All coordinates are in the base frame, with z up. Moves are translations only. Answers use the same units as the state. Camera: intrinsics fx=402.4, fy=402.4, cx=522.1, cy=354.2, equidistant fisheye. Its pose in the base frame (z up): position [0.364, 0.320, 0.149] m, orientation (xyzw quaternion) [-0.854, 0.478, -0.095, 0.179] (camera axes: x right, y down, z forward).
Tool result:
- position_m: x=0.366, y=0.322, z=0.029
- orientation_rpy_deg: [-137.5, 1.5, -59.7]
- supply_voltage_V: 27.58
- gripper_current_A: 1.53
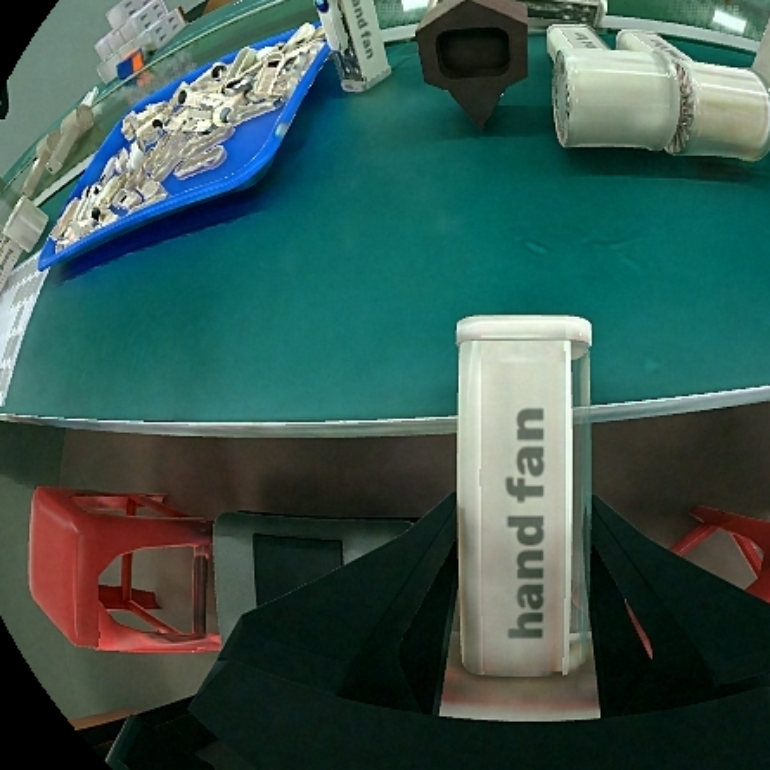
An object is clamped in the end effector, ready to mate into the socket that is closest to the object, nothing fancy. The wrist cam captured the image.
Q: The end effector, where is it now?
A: x=0.366, y=0.322, z=0.029
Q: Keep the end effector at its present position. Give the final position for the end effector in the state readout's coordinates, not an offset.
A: x=0.366, y=0.322, z=0.029
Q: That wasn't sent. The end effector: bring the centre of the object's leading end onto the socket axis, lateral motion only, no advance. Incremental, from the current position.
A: x=-0.013, y=0.022, z=0.014
